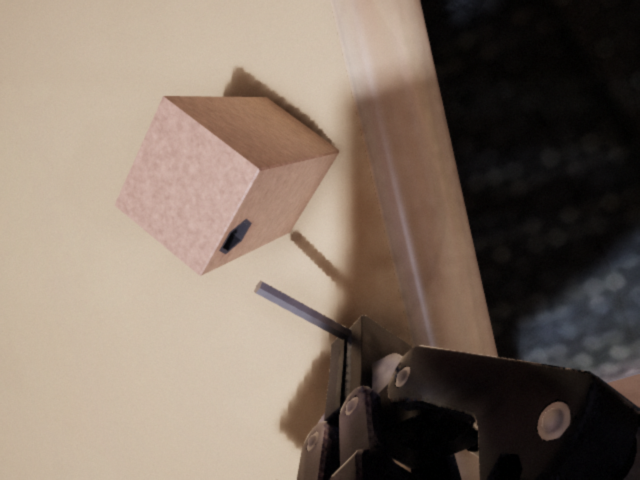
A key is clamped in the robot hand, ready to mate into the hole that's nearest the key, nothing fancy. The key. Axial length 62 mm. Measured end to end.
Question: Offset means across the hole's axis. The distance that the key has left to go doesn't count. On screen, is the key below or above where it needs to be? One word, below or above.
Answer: below
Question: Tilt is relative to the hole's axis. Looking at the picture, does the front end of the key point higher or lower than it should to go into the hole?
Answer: lower
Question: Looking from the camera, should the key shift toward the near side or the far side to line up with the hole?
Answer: Near side
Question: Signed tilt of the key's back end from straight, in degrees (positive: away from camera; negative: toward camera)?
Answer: +30.0°
